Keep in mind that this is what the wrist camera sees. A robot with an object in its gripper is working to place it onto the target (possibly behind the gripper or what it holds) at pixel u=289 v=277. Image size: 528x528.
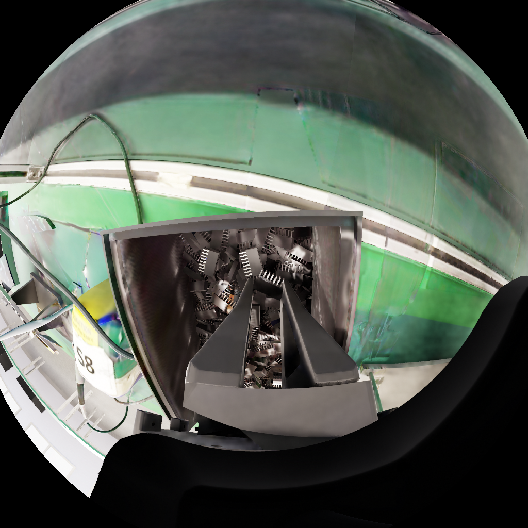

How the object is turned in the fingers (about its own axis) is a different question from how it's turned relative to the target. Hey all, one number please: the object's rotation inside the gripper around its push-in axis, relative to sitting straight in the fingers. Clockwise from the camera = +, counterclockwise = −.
20°

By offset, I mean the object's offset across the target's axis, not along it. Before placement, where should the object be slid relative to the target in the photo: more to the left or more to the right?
It should be slid more to the right.

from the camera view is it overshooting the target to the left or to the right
to the left

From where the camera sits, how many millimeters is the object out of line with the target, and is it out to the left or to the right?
13 mm, to the left

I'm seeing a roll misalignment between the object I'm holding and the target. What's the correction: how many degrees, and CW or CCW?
19° CCW

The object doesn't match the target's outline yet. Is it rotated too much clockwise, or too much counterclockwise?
It's rotated too much clockwise.

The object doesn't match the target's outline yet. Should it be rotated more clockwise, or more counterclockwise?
It should be rotated more counterclockwise.

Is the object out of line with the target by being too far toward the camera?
Yes
